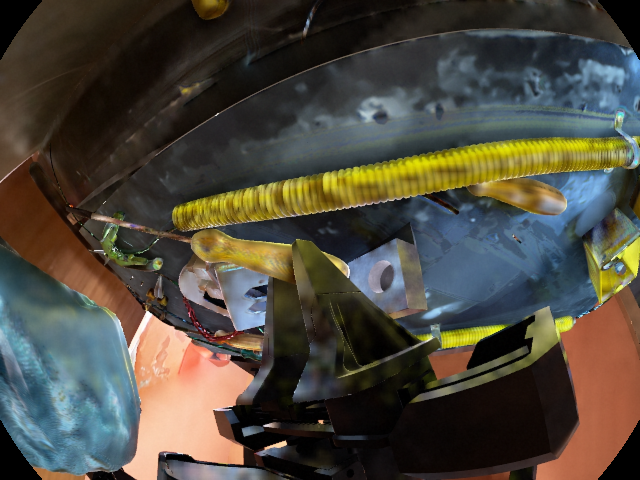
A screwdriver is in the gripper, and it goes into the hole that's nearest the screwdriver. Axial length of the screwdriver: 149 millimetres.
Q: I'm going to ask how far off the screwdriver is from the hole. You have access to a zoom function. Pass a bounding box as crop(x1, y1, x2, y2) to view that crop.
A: crop(250, 200, 450, 400)
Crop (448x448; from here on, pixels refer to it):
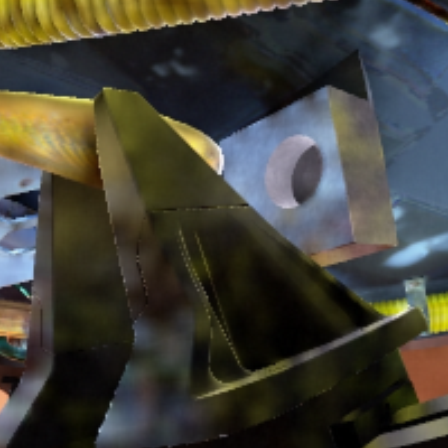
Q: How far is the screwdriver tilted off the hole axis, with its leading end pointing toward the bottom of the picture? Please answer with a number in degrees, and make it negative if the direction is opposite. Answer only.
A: -1
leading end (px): (210, 166)
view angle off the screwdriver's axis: 50°
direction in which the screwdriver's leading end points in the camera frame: [0.81, 0.22, 0.55]
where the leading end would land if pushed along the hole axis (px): (284, 181)
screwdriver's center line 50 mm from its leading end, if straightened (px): (36, 129)
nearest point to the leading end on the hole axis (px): (219, 156)
